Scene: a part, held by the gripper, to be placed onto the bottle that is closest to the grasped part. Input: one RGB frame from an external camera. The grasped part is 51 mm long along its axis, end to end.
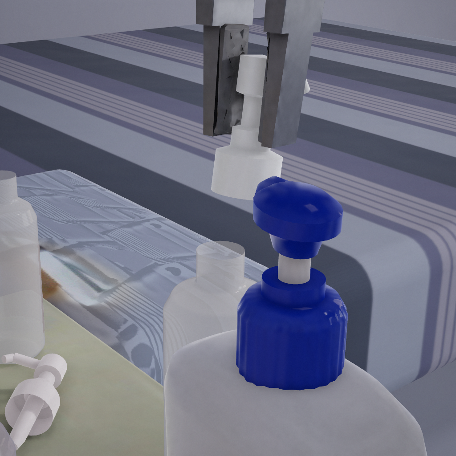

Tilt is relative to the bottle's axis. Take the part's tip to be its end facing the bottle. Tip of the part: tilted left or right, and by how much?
Left by 8°
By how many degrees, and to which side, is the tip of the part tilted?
8° to the left
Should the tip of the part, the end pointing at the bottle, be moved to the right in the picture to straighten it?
Yes
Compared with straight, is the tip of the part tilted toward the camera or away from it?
The tip is tilted 10° toward the camera.
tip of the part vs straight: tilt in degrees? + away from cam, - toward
-10°
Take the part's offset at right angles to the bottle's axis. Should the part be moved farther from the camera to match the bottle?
Yes
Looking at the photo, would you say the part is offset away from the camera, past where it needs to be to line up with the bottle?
No
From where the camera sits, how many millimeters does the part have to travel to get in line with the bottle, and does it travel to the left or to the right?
8 mm, to the left
